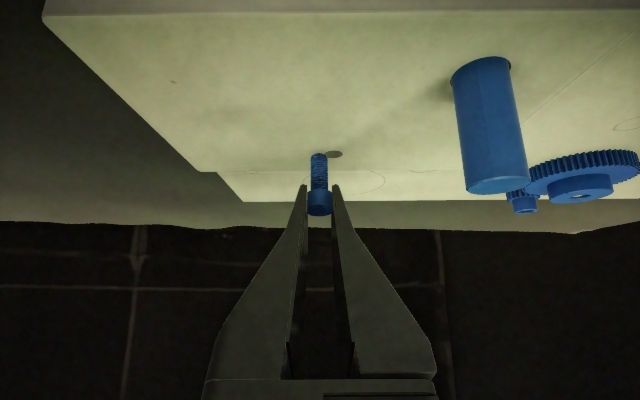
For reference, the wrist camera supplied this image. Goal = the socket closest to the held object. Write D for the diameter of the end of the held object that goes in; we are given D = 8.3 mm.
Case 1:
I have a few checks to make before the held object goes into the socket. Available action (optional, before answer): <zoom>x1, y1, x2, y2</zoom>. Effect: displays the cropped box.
<zoom>260, 120, 360, 220</zoom>
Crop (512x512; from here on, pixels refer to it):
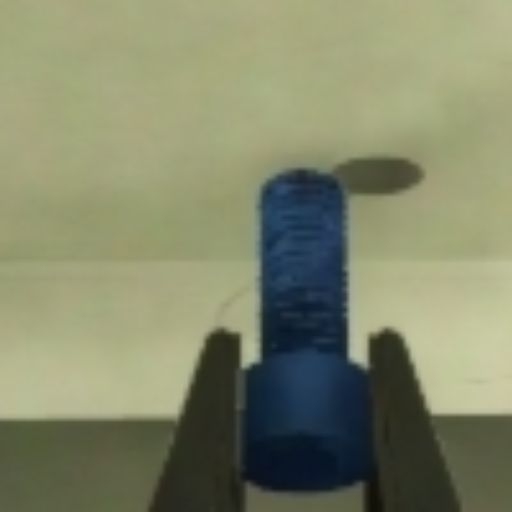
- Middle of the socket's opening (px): (376, 177)
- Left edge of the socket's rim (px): (329, 178)
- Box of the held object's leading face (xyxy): [258, 168, 346, 219]
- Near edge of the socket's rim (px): (377, 157)
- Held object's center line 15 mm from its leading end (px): (305, 331)
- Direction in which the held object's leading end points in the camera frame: [-0.02, -0.89, 0.46]
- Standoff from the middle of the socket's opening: 2.2 mm
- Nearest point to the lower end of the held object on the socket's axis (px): (376, 198)
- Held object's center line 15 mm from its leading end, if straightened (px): (303, 345)
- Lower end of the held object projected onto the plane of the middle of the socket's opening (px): (302, 173)
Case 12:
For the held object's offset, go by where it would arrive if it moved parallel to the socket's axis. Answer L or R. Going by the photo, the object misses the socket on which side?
L
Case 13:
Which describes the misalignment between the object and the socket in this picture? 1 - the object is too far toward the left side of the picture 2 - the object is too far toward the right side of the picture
1
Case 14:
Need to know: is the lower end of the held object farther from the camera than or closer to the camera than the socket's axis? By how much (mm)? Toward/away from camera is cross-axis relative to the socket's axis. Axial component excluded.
1.2 mm closer
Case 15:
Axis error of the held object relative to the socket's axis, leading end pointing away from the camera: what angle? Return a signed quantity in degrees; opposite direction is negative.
12
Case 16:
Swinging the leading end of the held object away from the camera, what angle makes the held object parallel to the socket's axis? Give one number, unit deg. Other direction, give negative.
-12
